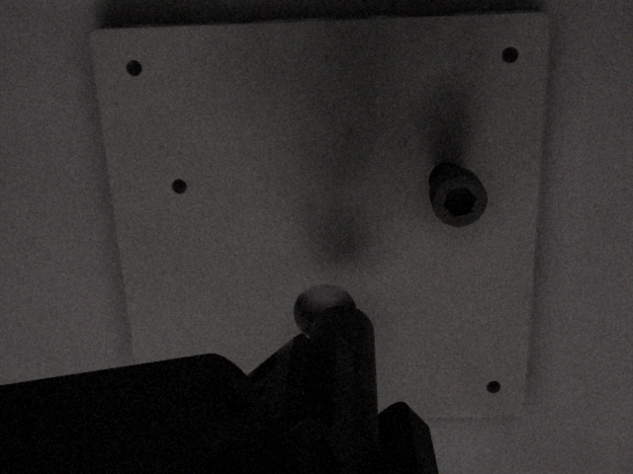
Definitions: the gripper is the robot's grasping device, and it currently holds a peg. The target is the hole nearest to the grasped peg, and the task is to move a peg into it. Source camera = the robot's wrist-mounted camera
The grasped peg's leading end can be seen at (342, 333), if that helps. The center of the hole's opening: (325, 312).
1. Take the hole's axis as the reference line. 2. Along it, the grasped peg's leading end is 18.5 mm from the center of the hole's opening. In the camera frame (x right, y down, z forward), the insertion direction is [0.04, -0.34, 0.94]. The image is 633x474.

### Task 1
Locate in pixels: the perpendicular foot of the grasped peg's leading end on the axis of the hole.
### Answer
(323, 345)
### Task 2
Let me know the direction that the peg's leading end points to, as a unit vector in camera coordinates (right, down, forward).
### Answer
[0.05, -0.35, 0.93]
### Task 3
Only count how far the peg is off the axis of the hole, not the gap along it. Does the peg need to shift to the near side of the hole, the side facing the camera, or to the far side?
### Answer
far
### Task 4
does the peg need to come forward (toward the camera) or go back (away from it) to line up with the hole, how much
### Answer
back, 3.6 mm
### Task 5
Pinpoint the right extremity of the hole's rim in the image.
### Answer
(356, 313)
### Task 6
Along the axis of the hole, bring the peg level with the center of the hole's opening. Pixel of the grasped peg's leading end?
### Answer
(342, 301)
